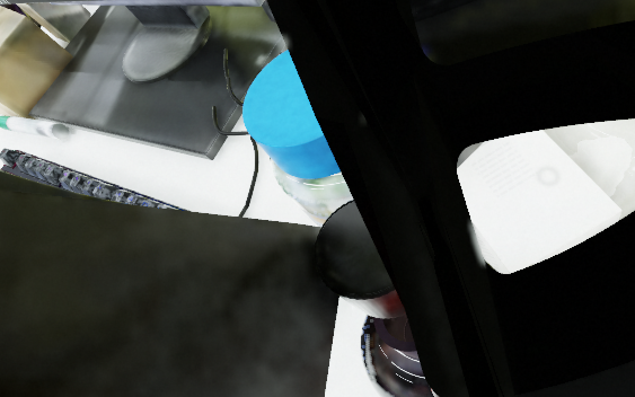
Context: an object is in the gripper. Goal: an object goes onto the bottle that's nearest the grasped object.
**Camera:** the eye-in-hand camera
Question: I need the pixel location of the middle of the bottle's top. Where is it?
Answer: (410, 312)
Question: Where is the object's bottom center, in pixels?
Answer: (389, 271)
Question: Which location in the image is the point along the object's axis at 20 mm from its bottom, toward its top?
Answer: (366, 243)
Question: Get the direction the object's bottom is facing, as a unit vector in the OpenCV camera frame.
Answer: [0.24, 0.35, 0.90]
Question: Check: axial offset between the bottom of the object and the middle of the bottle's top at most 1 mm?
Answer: no
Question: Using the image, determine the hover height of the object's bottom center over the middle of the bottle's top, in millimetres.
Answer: 10 mm
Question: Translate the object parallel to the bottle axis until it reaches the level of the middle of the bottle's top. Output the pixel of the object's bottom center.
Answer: (400, 283)
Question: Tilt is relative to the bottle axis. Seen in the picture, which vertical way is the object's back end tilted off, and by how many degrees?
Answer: Down, 3°
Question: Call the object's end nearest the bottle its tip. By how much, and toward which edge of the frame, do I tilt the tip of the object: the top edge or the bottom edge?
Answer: 3° toward the bottom edge
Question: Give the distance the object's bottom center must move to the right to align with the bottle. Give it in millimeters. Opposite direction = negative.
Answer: 3
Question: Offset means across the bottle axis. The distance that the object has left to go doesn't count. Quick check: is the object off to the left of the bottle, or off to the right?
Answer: It's off to the left.
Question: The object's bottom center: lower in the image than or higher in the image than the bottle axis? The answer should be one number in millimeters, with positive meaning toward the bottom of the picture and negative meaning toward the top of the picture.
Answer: -9
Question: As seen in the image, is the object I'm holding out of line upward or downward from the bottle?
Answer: upward
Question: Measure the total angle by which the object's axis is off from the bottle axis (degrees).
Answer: 3°
